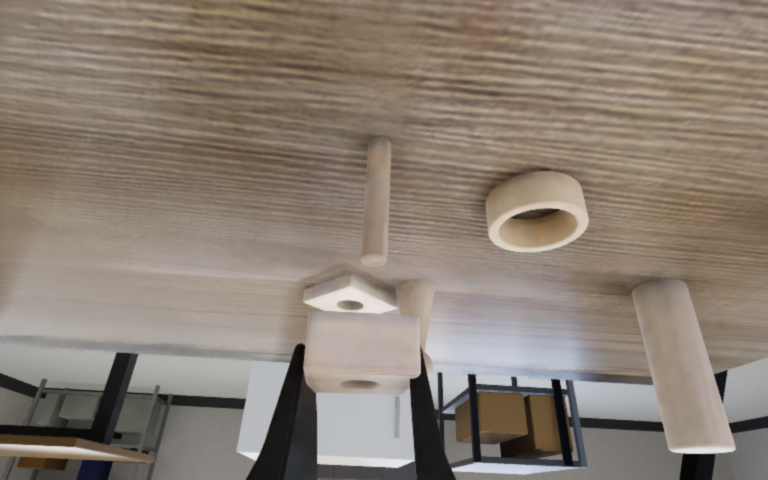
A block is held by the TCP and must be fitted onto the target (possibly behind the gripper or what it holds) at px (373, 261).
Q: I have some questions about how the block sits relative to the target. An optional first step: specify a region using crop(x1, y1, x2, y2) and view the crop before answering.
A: crop(270, 210, 500, 440)
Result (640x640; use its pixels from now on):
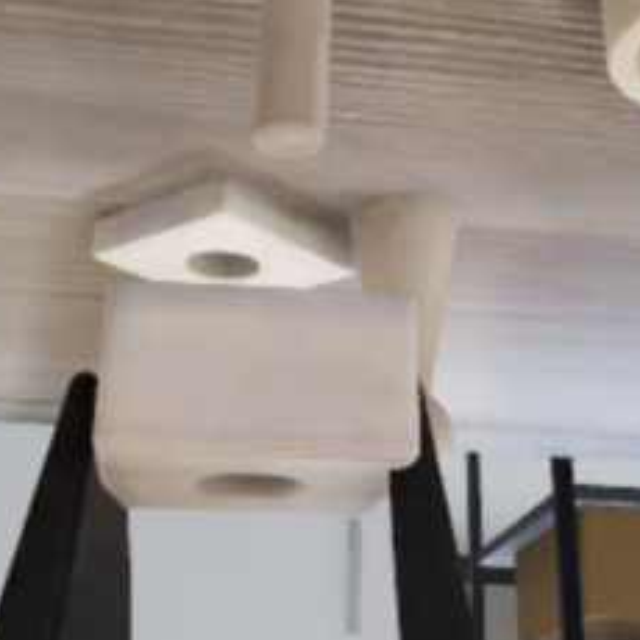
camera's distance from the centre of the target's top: 14.6 cm
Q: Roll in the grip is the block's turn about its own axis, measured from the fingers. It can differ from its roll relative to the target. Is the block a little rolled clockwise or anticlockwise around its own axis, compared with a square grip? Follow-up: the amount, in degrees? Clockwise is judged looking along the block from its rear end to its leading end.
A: 11° clockwise
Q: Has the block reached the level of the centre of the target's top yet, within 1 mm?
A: no
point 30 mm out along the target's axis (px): [275, 397]
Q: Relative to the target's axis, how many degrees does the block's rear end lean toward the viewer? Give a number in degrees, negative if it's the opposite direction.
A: -1
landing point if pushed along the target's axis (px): [265, 129]
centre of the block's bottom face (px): [252, 331]
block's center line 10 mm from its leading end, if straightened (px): [247, 426]
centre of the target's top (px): [289, 142]
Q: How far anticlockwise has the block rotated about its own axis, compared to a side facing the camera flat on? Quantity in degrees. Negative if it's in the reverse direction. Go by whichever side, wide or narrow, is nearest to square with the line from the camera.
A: -4
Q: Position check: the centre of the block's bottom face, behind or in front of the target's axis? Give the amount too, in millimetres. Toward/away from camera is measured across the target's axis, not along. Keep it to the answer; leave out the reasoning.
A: 2.9 mm in front
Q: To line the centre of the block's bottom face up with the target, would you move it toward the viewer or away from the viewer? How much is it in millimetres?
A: 2.9 mm away
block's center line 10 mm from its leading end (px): [250, 427]
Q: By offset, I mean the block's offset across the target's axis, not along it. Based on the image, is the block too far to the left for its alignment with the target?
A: Yes
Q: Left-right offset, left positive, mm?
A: 2.8 mm
